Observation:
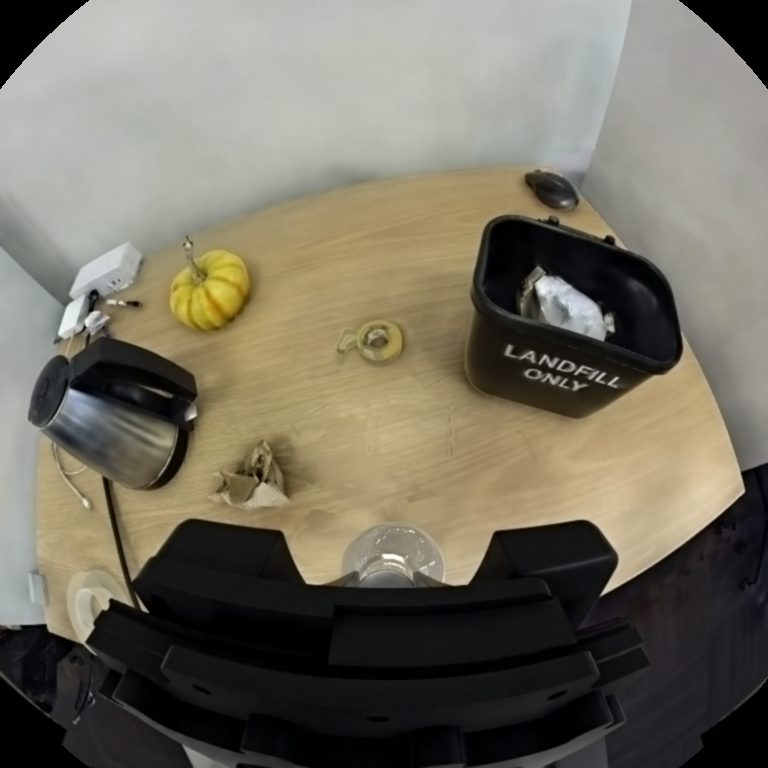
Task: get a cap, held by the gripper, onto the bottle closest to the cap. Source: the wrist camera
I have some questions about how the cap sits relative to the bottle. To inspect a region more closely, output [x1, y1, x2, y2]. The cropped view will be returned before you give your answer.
[320, 540, 440, 660]
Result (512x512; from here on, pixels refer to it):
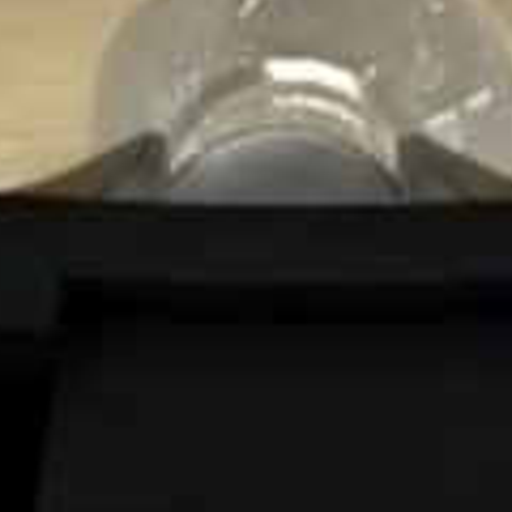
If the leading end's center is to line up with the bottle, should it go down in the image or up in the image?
Up
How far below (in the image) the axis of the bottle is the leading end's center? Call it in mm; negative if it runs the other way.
5.2
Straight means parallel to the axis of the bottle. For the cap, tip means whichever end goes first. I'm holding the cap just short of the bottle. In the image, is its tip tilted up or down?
Down
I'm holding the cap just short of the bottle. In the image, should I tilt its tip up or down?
Up
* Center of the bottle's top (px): x=283, y=201
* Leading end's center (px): x=281, y=251
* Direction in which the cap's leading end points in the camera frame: [0.01, 0.53, 0.85]
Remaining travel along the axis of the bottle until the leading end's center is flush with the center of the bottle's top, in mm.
Hard to tell from nearly end-on: about 0 to 12 mm. A look from the side would settle it.
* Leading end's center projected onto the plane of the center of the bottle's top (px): x=283, y=246
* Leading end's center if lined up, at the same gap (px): x=281, y=205
